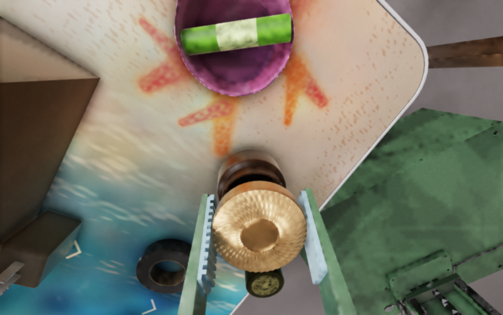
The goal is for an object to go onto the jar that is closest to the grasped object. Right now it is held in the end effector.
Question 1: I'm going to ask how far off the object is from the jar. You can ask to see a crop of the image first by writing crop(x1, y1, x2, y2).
crop(180, 120, 330, 270)
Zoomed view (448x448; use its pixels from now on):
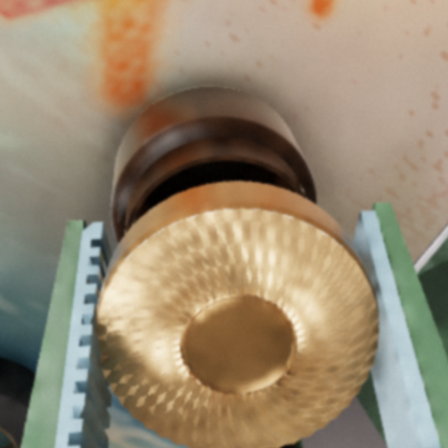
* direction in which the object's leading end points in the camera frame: [-0.02, -0.27, 0.96]

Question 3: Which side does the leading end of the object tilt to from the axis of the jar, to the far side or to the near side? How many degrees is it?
7 degrees to the far side
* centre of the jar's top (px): (221, 242)
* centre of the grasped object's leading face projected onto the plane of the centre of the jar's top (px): (222, 241)
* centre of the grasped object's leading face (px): (234, 303)

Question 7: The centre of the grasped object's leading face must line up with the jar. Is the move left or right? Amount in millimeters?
0.3 mm left

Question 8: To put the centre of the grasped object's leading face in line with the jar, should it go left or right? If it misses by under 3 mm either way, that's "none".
none
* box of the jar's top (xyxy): [123, 155, 314, 319]
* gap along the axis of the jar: 22.2 mm
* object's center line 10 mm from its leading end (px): (237, 333)
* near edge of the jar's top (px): (204, 157)
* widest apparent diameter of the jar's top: 192 px
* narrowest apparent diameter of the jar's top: 160 px
